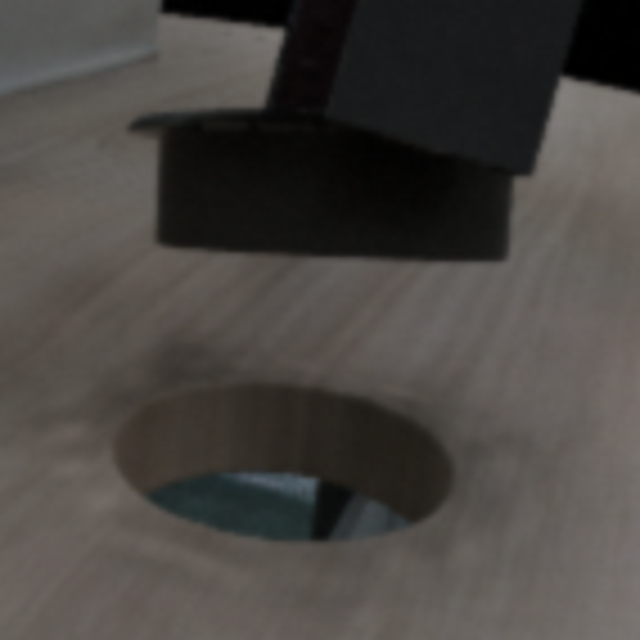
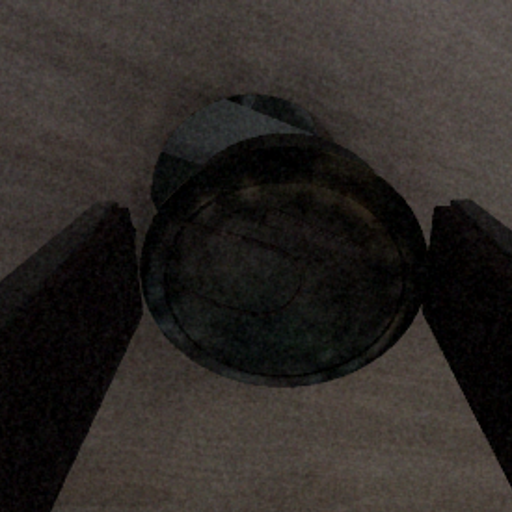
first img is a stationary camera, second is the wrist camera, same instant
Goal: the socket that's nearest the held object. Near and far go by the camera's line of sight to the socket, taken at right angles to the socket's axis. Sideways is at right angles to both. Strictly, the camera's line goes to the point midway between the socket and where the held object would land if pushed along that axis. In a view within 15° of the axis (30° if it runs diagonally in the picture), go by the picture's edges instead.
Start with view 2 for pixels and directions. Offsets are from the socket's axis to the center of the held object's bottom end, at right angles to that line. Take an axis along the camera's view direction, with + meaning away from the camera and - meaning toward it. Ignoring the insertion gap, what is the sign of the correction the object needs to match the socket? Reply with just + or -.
+

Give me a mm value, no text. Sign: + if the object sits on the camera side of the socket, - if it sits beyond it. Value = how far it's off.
2.3

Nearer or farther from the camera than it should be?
nearer

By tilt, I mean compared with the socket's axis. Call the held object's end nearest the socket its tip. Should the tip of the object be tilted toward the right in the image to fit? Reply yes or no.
no

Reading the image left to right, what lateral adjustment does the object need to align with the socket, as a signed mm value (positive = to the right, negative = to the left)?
-1.6 mm

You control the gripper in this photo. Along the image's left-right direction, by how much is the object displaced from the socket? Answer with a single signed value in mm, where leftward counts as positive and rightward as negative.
-1.6 mm

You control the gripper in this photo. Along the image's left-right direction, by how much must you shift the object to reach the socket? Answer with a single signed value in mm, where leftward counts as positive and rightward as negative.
+1.6 mm
